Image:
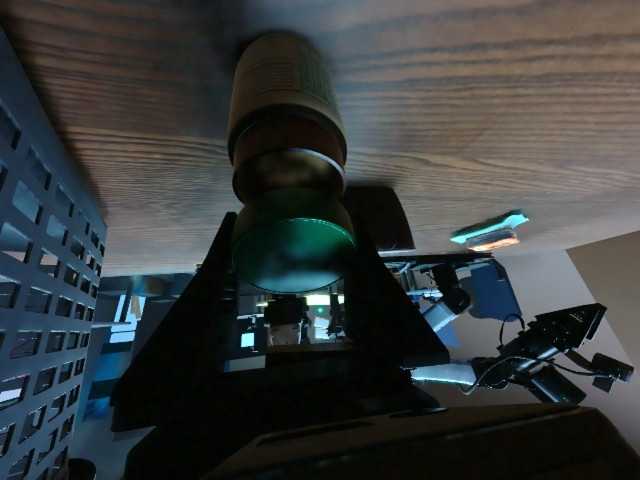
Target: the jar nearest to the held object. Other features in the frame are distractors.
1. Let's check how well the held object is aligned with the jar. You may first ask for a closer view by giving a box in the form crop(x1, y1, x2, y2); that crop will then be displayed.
crop(180, 40, 430, 290)
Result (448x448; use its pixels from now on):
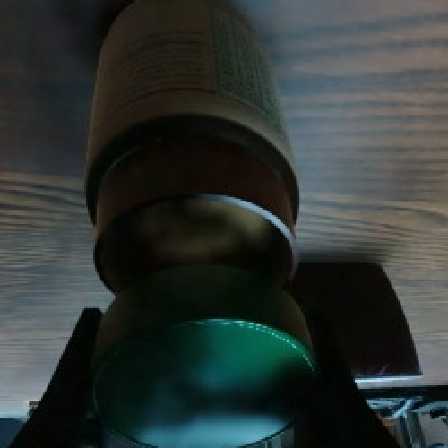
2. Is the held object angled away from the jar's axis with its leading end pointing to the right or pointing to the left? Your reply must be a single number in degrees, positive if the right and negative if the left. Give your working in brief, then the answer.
Leading end at (207, 352)
20 mm back along its center line: (209, 402)
If it were straight, that would be at (210, 411)
The difference has a component of 0.2 px to the left
At about 3.35 px/mm, that's 0.2 / 3.35 = 0.1 mm
Its tail end leans asin(0.1 / 20) = 0° that way
So: 0
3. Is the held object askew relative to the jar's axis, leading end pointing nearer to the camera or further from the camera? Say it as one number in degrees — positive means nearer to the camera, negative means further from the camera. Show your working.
If it were straight, the held object would be seen about 67° from end-on
It's seen about 47° from end-on
Its tail end leans 67 - 47 = 20° nearer to the camera, so its leading end points further from the camera
So: -20
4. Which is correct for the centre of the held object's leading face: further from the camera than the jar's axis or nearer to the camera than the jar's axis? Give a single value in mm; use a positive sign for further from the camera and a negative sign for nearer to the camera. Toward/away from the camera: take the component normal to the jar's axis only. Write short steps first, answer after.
Leading end at (207, 352), jar at (200, 273)
Gap along the axis ≈ 17.9 mm
Pushed straight on, it lands at (204, 305)
Its miss has a component of 31.9 px further from the camera
Scale that way ≈ 1.72 px/mm
Offset = 31.9 / 1.72 = 18.5 mm
So: 18.5
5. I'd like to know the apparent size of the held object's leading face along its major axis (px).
209 px
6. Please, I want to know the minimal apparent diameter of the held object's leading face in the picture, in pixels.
145 px
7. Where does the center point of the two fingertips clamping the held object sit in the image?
(206, 319)
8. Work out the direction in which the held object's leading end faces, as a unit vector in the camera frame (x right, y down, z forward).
[-0.12, -0.74, 0.66]
